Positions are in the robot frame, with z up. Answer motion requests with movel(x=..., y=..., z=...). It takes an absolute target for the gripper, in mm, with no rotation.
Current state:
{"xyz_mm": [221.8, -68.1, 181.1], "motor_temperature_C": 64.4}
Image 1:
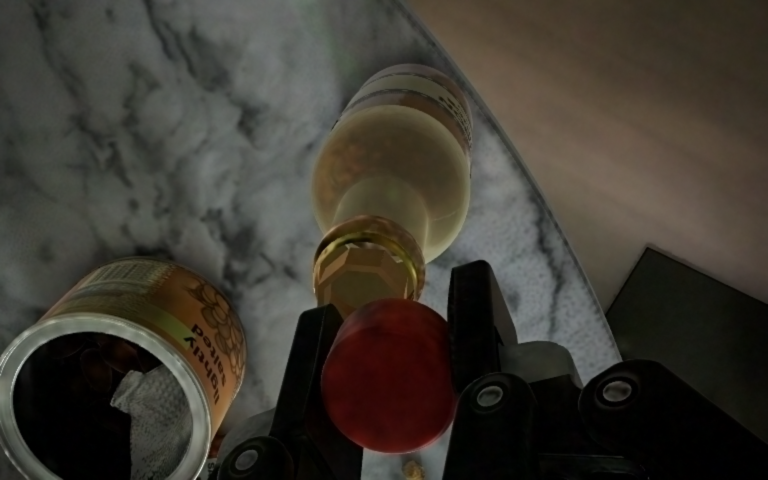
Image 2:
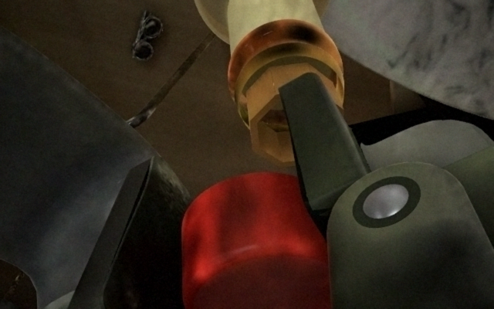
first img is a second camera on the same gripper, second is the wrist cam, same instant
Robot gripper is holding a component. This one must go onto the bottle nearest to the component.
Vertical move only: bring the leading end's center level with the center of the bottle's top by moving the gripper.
movel(x=221.8, y=-68.1, z=158.1)
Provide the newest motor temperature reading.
64.4 C
